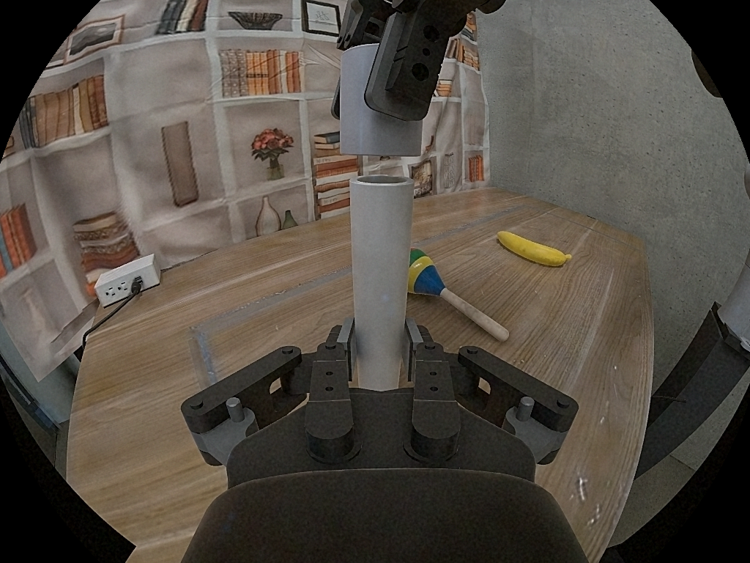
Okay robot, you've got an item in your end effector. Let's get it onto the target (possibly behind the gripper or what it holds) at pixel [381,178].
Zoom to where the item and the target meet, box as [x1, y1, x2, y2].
[310, 60, 440, 190]
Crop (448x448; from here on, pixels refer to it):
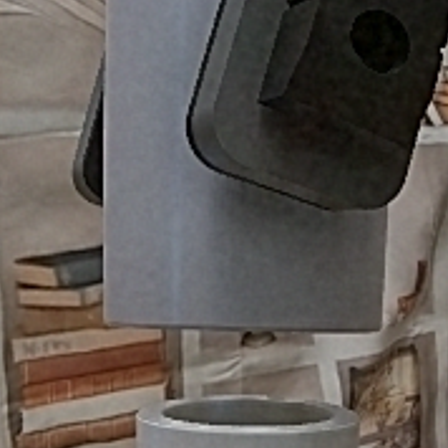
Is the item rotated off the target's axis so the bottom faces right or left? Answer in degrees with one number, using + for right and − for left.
-1.3
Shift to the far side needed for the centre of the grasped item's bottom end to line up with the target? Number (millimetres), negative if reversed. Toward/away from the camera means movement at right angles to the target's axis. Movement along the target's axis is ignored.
-5
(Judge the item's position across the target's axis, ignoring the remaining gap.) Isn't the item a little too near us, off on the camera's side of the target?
No
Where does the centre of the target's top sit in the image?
[247, 410]
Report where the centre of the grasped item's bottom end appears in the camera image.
[242, 324]
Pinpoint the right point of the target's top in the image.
[359, 412]
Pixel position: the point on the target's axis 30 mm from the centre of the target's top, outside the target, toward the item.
[248, 163]
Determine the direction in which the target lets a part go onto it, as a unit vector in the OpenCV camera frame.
[0.00, 0.86, 0.52]
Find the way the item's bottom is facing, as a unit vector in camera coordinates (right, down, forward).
[-0.02, 0.87, 0.50]
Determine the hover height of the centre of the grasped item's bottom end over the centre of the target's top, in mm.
10 mm
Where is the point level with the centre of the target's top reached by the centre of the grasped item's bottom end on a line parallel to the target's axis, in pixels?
[242, 404]
